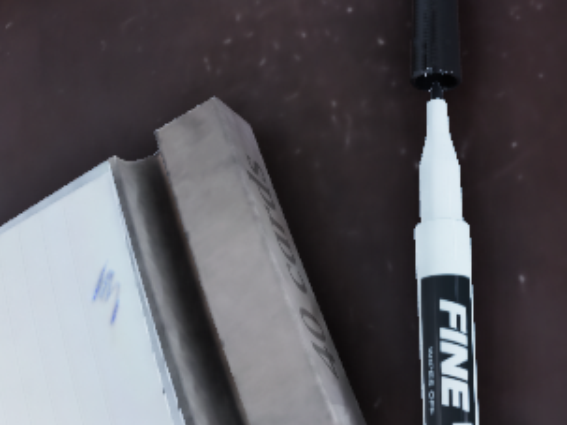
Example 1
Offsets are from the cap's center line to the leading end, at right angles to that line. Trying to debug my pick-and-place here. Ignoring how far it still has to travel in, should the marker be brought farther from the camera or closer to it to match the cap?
Farther
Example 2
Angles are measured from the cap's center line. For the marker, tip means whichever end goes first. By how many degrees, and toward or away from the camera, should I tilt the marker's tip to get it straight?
4 degrees, toward the camera.
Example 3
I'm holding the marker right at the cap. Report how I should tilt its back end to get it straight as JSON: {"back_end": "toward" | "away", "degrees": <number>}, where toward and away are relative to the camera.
{"back_end": "away", "degrees": 4}
